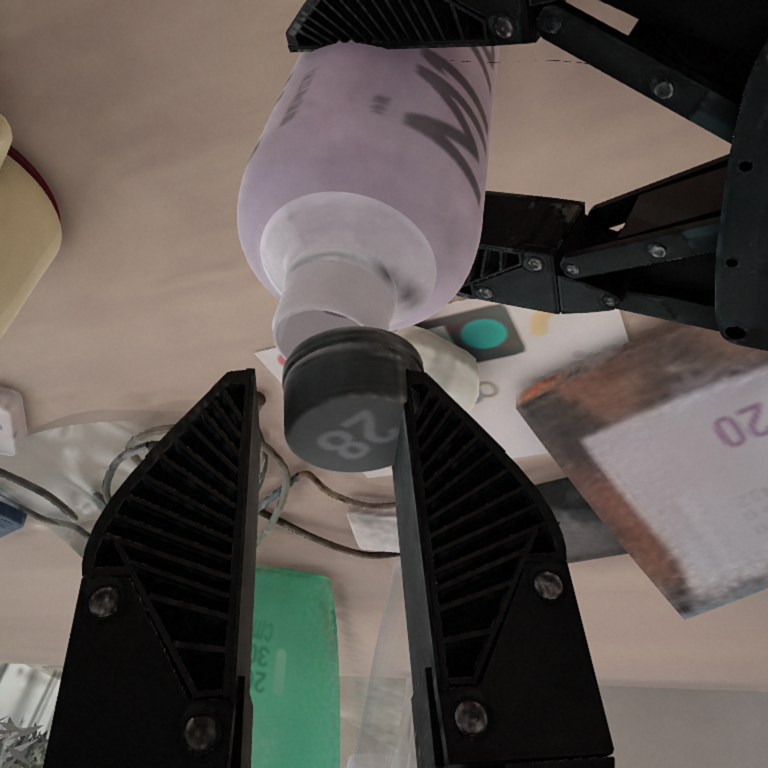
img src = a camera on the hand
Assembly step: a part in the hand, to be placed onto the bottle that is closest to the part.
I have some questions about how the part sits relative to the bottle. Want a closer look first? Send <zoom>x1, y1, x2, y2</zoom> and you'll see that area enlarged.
<zoom>220, 240, 530, 550</zoom>
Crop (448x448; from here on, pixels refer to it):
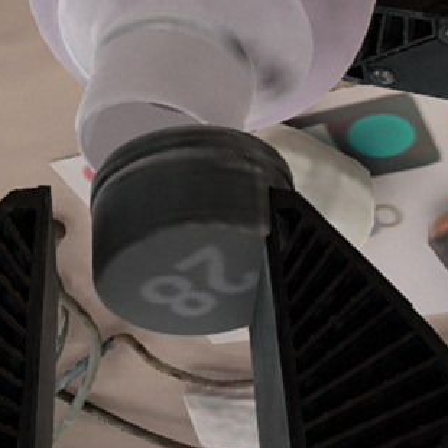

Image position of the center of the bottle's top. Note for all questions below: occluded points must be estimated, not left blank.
x=154, y=152

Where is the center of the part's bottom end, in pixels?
x=192, y=191

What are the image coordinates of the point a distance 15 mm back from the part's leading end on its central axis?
x=197, y=273

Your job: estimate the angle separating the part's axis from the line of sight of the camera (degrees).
51 degrees

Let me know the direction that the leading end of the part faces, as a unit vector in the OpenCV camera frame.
[-0.08, -0.79, 0.61]

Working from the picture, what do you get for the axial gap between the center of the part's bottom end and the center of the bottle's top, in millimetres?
4 mm

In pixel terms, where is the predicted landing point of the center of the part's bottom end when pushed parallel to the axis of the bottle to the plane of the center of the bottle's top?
x=197, y=172

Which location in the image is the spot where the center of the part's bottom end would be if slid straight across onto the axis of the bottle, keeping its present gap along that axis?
x=148, y=171

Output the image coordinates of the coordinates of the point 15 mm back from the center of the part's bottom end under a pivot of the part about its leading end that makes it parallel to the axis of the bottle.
x=174, y=271

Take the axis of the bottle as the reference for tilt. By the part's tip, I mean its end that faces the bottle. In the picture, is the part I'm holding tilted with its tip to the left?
Yes

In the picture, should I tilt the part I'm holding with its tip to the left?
No

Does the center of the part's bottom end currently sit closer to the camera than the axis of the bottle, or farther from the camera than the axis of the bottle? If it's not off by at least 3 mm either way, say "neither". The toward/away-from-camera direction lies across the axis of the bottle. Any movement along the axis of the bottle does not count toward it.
neither

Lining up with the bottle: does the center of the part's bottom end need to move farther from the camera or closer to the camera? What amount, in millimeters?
Closer, 2 mm

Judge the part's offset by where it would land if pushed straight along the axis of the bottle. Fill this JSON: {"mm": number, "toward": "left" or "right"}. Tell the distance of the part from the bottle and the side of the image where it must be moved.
{"mm": 7, "toward": "left"}
